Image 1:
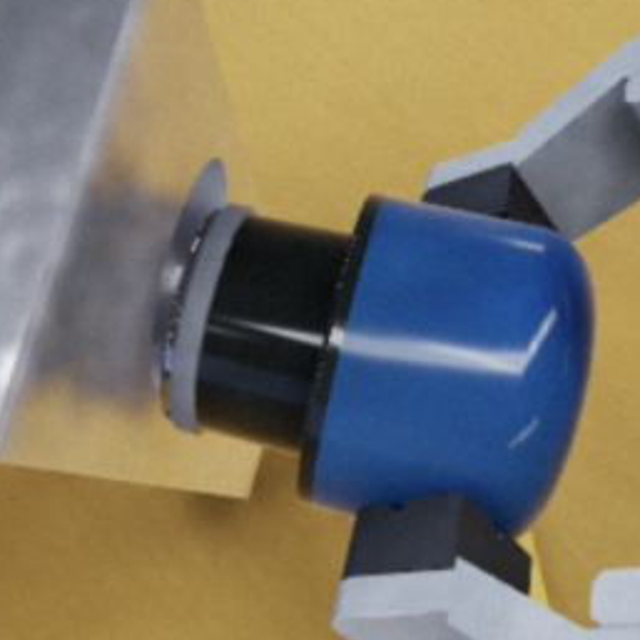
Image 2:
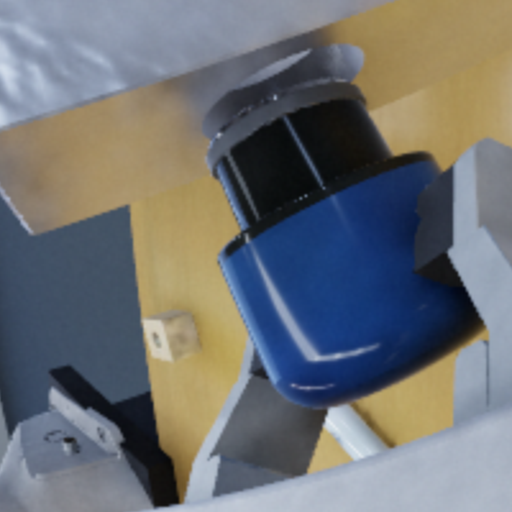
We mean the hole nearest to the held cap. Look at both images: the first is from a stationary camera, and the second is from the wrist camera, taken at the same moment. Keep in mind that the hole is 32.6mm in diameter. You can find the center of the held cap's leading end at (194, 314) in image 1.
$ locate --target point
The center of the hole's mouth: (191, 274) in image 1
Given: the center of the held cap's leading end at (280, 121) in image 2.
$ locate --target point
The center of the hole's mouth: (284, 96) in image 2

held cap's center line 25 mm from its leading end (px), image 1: (374, 356)
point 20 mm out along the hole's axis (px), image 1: (332, 309)
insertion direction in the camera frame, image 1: [-0.97, -0.25, 0.03]
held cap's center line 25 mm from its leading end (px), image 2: (341, 238)
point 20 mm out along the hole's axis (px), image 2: (335, 192)
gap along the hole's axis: 2.2 mm
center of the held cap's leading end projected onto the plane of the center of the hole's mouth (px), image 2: (275, 111)
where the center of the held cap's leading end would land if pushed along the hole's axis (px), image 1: (179, 310)
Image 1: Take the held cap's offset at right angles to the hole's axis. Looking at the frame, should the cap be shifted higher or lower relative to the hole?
Higher
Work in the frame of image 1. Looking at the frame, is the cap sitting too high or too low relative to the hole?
Too low
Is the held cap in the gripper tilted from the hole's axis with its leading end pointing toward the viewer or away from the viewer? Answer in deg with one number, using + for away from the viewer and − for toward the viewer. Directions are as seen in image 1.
+1
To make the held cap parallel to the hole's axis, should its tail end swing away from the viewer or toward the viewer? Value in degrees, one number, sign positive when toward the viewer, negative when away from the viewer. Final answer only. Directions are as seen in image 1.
-1
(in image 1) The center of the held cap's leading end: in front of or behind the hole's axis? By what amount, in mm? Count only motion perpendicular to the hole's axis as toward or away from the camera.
2.0 mm in front
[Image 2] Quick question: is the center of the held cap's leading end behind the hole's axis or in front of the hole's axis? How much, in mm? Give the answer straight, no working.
4.8 mm behind
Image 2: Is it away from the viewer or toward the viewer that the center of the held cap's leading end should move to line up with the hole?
toward
